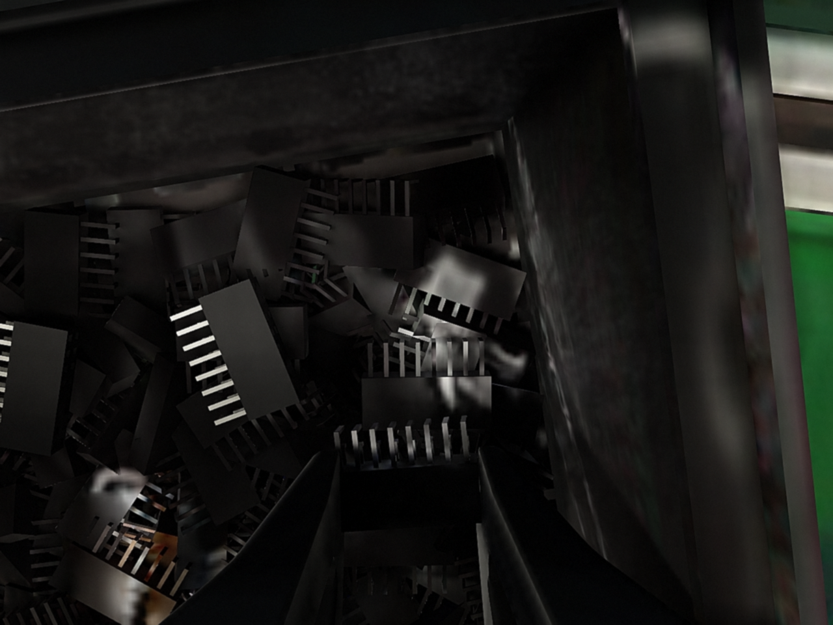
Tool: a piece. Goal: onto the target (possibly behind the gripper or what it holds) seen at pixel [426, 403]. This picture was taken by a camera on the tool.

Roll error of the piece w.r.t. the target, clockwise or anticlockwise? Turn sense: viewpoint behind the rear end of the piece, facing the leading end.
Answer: Anticlockwise

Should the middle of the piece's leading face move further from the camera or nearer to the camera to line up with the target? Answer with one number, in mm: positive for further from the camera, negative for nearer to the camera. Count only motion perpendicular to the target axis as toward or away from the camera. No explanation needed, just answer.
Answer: -6.3

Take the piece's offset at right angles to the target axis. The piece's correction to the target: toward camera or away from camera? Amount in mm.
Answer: Toward camera, 6.3 mm.

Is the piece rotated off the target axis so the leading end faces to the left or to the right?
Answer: Right

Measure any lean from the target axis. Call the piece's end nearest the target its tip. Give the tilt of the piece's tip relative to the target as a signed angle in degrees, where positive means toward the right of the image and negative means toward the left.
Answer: +6°

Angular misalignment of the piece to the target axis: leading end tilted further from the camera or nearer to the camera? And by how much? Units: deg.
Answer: Further, 2°

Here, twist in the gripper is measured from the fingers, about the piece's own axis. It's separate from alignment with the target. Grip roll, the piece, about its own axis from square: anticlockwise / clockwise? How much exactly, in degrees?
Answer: Anticlockwise, 5°
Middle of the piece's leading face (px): (407, 468)
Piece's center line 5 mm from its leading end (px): (403, 478)
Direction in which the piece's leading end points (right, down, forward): [0.11, -0.09, 0.99]

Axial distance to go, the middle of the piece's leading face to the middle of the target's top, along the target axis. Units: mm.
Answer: Can't tell exactly from nearly end-on: about 5 to 18 mm. A side view would help.
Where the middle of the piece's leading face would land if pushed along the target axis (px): (408, 442)
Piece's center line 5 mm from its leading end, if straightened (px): (407, 479)
